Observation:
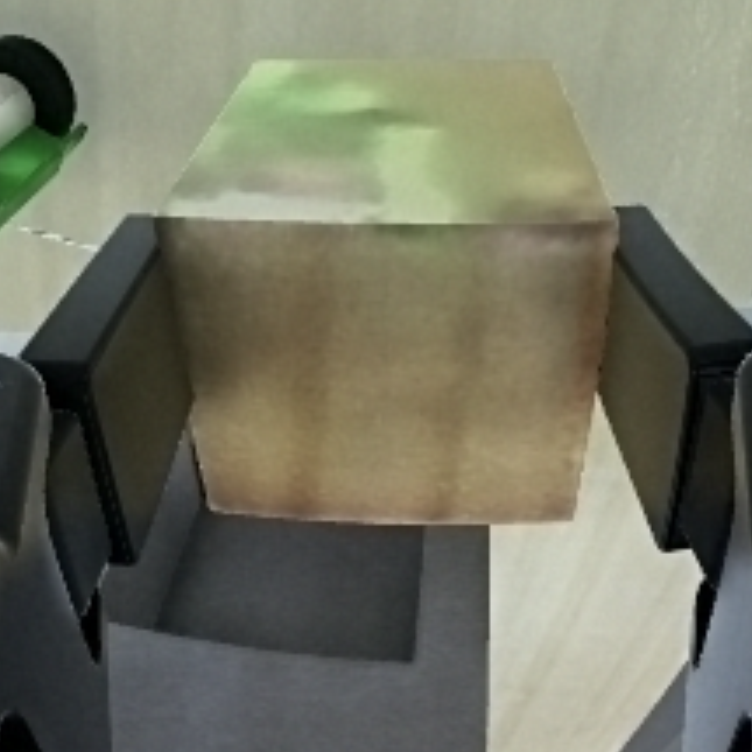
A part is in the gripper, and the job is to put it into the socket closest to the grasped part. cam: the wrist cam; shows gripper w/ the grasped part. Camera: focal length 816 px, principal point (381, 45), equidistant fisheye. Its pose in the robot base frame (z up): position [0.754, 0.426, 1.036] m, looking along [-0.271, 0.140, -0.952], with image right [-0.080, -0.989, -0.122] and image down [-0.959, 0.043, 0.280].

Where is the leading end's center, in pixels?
(399, 398)
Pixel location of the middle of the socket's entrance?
(276, 519)
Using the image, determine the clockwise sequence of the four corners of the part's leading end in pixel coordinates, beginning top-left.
(275, 300), (538, 303), (574, 524), (208, 513)
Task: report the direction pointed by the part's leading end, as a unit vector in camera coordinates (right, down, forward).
[0.02, 0.96, 0.29]
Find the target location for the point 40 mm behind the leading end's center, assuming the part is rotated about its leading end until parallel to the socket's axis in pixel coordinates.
(396, 164)
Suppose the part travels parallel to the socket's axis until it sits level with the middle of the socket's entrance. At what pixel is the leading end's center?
(400, 499)
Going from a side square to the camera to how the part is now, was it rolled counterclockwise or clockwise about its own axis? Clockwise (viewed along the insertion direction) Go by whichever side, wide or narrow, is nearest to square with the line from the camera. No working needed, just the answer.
clockwise
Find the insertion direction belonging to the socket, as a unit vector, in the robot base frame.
[-1.00, 0.06, 0.00]
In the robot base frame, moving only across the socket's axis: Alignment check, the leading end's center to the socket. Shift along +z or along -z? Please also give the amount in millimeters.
+z, 7 mm
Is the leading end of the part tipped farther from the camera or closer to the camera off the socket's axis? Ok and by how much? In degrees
farther, 1°
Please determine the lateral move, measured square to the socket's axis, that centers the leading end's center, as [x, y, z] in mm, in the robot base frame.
[1.2, 19.6, 7.4]
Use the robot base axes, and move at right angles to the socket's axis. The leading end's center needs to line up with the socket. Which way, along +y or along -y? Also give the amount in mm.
+y, 20 mm
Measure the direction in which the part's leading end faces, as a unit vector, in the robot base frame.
[-1.00, 0.06, -0.01]
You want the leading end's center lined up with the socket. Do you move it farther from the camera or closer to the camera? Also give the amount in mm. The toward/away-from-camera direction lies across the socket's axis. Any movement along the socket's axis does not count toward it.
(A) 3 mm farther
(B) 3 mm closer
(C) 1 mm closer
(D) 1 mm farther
B
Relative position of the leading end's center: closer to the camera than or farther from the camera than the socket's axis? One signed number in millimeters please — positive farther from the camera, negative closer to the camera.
3
